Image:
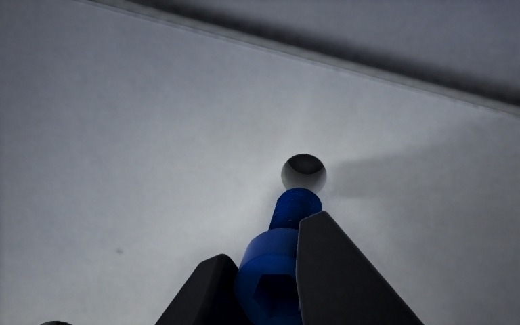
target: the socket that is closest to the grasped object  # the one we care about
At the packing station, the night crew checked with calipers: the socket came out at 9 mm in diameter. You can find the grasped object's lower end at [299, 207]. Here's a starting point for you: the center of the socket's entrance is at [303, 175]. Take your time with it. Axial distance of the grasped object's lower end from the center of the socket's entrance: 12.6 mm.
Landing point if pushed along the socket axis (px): [303, 183]
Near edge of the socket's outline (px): [307, 154]
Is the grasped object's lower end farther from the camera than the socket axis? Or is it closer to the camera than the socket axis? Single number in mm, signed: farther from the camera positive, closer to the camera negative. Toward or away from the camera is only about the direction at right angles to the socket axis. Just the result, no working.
1.7
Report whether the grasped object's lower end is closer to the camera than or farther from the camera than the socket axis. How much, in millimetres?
Farther, 1.7 mm
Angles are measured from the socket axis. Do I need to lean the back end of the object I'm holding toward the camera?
Yes.
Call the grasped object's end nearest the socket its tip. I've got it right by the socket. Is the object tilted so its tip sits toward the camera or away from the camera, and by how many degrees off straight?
Tip toward the camera, 4°
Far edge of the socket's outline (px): [300, 196]
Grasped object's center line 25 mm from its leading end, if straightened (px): [288, 274]
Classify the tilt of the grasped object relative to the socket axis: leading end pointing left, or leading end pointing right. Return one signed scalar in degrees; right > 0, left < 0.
2
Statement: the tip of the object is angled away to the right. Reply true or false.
true
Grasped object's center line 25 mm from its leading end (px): [282, 282]
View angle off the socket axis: 19 degrees
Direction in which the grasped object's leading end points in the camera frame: [0.16, -0.36, 0.92]
